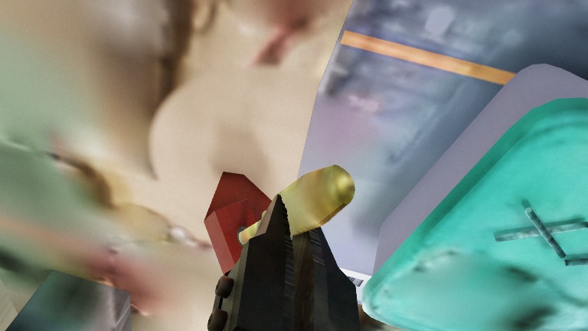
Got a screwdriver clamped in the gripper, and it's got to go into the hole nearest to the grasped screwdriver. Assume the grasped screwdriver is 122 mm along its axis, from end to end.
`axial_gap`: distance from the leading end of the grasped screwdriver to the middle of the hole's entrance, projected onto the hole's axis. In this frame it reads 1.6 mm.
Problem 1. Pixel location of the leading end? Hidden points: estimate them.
[241, 238]
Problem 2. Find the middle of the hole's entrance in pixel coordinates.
[245, 237]
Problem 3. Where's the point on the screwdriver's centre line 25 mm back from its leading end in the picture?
[253, 232]
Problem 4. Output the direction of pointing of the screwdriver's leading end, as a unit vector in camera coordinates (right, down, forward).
[-0.34, 0.27, 0.90]
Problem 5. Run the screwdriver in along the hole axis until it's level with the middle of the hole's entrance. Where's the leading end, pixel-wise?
[241, 238]
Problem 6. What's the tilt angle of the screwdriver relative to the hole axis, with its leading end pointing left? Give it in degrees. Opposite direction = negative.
1
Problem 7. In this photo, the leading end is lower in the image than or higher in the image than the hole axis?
Lower
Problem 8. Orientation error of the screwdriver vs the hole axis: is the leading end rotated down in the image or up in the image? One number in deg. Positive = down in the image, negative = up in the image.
1
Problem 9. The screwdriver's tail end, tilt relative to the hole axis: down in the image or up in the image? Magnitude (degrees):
1° up
